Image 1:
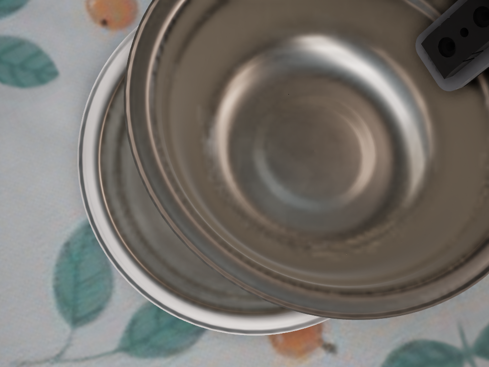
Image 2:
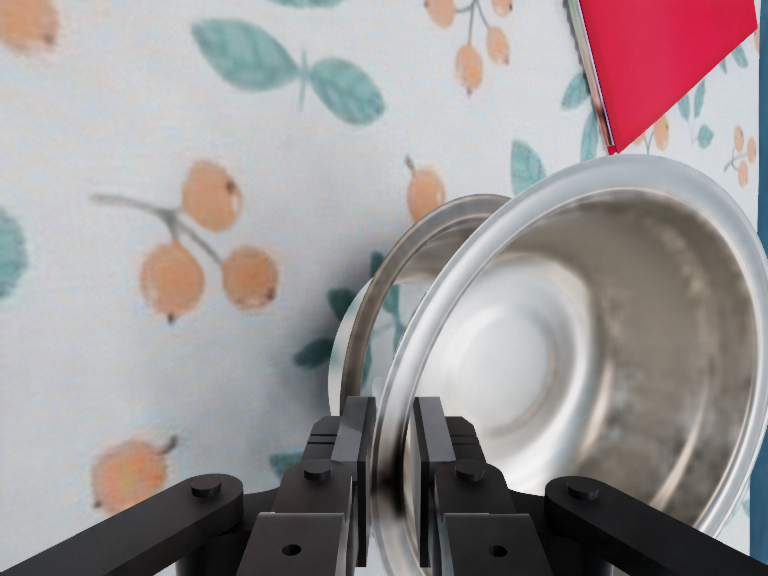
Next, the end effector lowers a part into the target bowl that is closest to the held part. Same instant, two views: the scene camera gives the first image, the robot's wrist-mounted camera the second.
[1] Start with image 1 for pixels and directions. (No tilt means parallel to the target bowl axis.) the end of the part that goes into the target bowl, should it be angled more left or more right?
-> right
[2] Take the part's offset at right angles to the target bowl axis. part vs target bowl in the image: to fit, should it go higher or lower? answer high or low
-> high
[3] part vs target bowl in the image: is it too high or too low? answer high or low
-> low
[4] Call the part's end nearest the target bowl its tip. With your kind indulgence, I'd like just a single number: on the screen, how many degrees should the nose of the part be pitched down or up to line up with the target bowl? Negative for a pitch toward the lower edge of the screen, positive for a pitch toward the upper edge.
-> +13°
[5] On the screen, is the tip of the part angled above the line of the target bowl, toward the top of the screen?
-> No
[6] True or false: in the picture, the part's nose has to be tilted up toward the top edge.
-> True
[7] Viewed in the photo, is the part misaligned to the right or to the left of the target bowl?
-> Right
